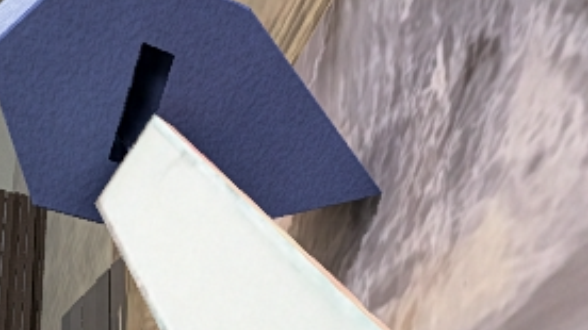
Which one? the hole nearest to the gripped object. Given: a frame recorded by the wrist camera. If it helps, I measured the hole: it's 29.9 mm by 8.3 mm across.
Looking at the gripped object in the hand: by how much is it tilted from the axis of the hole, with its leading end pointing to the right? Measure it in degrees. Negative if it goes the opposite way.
-1
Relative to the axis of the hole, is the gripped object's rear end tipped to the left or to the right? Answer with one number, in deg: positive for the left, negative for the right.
-1
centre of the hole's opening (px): [140, 108]
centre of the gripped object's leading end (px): [133, 165]
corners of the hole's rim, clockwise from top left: [142, 41], [174, 54], [139, 169], [108, 160]
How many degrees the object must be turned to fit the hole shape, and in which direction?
17° counterclockwise
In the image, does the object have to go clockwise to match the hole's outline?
No.
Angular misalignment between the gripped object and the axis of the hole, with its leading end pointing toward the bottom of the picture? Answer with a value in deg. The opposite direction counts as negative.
+1
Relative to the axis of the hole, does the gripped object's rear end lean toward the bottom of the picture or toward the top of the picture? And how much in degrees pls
up, 1 degree
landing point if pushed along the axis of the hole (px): [132, 163]
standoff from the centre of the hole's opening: 1.6 mm
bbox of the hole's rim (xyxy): [108, 41, 174, 169]
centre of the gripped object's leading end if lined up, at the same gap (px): [142, 109]
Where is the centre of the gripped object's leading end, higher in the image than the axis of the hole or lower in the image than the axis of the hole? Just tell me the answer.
lower
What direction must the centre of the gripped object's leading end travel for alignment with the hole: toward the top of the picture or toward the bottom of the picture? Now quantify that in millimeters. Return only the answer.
up, 13.5 mm
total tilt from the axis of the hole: 2 degrees
